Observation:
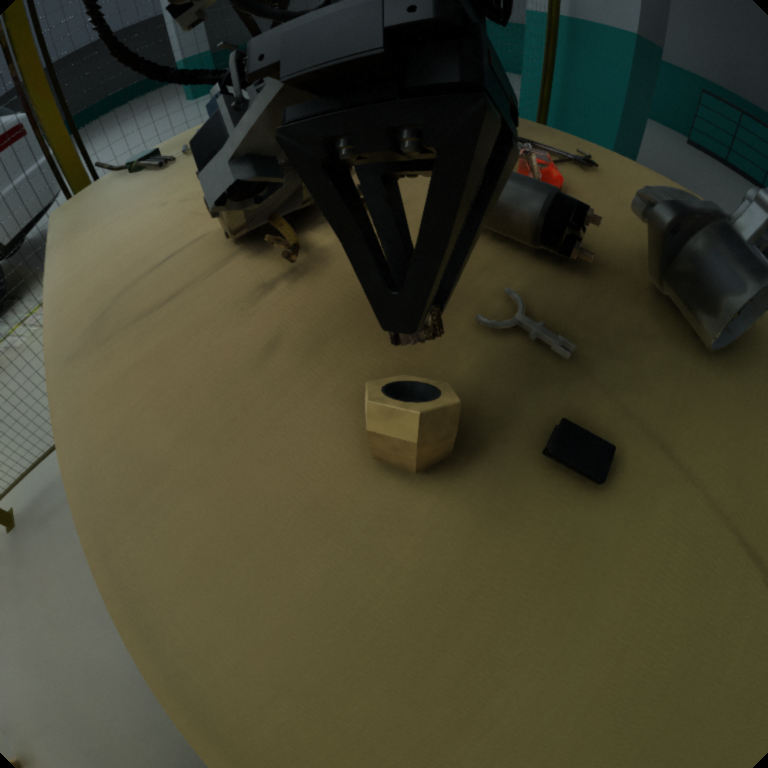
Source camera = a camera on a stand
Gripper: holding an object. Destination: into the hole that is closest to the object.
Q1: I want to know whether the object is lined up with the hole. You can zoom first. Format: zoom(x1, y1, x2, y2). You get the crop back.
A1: zoom(360, 300, 480, 420)
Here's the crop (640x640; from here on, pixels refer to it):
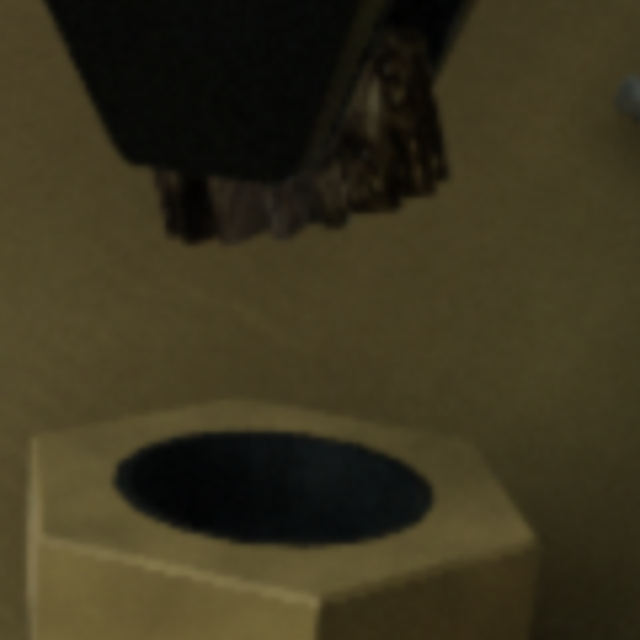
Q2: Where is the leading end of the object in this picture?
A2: (308, 201)
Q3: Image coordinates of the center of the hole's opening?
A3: (274, 484)
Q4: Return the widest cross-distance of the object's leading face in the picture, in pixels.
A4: 291
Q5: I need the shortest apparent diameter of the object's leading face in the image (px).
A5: 60
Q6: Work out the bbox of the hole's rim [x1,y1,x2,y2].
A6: [130, 434, 417, 540]
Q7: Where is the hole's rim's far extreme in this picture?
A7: (278, 435)
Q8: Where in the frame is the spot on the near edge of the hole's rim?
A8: (269, 539)
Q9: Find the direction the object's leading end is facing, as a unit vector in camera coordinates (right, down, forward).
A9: [0.23, 0.93, 0.30]
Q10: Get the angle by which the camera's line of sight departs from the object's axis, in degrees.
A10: 78.2
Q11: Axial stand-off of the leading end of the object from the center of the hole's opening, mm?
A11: 21.2 mm
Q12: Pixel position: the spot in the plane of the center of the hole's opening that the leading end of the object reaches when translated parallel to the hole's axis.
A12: (289, 478)
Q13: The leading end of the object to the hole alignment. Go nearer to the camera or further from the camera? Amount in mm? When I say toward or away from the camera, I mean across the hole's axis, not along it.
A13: 1.5 mm nearer
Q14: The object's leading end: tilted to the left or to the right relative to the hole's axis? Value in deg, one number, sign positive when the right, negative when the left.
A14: 15.5
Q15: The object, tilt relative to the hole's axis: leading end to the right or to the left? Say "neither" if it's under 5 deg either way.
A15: Right
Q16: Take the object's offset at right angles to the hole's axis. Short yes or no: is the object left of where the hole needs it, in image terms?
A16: No
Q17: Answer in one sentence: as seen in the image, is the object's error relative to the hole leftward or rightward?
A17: Its error is rightward.
